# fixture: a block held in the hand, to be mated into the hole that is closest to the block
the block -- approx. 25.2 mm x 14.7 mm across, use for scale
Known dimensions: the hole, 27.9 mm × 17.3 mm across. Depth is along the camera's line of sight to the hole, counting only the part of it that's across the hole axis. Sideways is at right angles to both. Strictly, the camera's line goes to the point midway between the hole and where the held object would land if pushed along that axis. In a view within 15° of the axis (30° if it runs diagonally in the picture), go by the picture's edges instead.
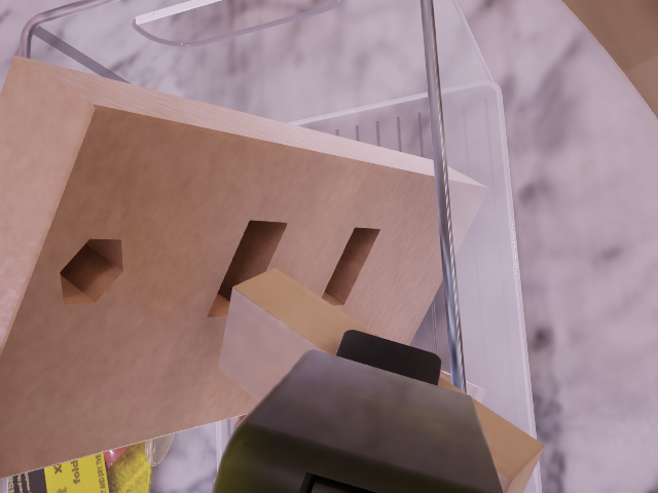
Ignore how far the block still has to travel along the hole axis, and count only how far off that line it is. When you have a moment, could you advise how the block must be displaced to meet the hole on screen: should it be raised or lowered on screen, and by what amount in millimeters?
Raised, 10.5 mm

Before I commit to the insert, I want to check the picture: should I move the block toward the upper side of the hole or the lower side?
Move it toward the upper side in the picture.

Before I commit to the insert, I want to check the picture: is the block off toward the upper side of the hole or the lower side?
It's off toward the lower side in the picture.

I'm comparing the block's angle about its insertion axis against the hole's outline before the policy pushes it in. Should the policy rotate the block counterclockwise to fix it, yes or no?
No.

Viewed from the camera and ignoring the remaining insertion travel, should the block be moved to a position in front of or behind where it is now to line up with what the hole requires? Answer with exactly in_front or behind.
behind
